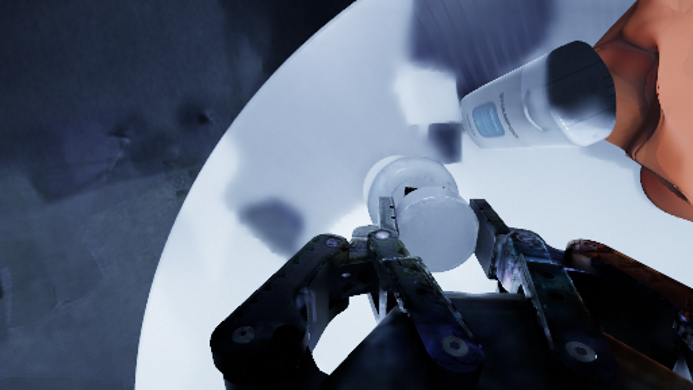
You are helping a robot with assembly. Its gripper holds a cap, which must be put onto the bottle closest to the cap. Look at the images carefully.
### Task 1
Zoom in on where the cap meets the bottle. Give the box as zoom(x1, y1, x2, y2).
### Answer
zoom(360, 150, 500, 290)
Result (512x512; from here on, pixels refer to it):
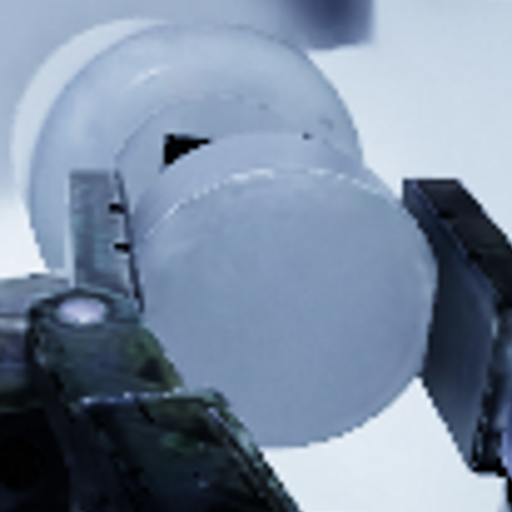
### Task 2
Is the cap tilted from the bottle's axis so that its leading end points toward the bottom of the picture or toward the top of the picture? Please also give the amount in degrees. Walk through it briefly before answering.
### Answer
Leading end at (256, 258)
10 mm back along its center line: (268, 292)
If it were straight, that would be at (274, 273)
The difference has a component of 20.1 px toward the bottom of the picture
At about 7.68 px/mm, that's 20.1 / 7.68 = 2.6 mm
Its back end leans asin(2.6 / 10) = 15° that way, so its leading end points toward the top of the picture
So: 15° up
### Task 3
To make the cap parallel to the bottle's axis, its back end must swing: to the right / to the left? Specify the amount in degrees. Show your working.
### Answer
Leading end at (256, 258)
10 mm back along its center line: (268, 292)
If it were straight, that would be at (274, 273)
The difference has a component of 4.6 px to the left
At about 7.84 px/mm, that's 4.6 / 7.84 = 0.6 mm
Its back end leans asin(0.6 / 10) = 3° that way, so its leading end points to the right
So: 3° right
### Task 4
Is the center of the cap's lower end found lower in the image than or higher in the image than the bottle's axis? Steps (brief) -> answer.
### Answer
Leading end at (256, 258), bottle at (227, 212)
Gap along the axis ≈ 14.1 mm
Pushed straight on, it lands at (232, 239)
Its miss has a component of 27.2 px toward the bottom of the picture
Scale that way ≈ 6.73 px/mm
Offset = 27.2 / 6.73 = 4.0 mm
So: lower
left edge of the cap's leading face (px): (120, 254)
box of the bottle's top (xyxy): [117, 102, 338, 320]
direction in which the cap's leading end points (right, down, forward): [0.06, -0.37, 0.93]
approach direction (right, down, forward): [0.01, -0.12, 0.99]
